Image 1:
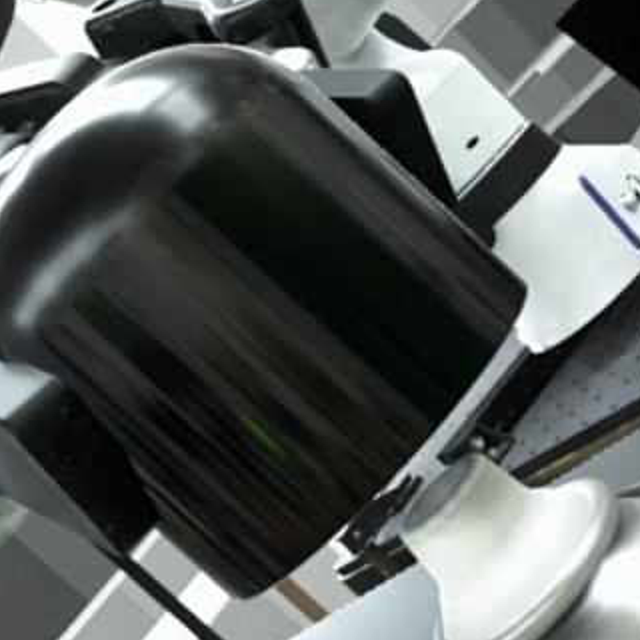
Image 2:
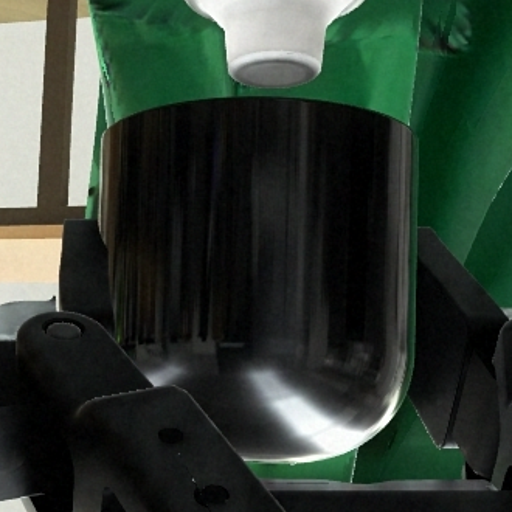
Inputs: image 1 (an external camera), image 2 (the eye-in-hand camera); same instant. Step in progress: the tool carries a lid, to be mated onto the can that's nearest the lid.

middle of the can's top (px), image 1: (437,493)
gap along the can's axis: 12 mm
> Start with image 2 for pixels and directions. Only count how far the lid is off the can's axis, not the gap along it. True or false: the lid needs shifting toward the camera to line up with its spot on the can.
True
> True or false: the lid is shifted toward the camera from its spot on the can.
False
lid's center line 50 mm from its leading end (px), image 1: (76,160)
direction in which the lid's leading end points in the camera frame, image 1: [0.73, 0.68, 0.11]
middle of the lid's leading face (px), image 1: (377,437)
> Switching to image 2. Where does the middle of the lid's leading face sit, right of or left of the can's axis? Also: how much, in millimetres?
left, 3 mm
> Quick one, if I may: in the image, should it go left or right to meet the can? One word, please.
right
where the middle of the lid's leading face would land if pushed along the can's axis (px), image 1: (442,499)
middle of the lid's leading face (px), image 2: (256,147)
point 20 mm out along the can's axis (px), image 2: (272,189)
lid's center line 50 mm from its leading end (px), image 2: (248,442)
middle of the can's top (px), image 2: (274,74)
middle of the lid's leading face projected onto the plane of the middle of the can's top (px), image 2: (257,82)
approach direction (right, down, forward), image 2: [0.04, -0.99, 0.15]
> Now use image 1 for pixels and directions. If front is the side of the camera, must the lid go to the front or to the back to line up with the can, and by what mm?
To the back, 5 mm.
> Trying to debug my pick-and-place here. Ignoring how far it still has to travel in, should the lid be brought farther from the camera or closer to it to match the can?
Farther
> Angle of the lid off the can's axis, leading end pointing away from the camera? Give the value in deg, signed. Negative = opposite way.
0.2
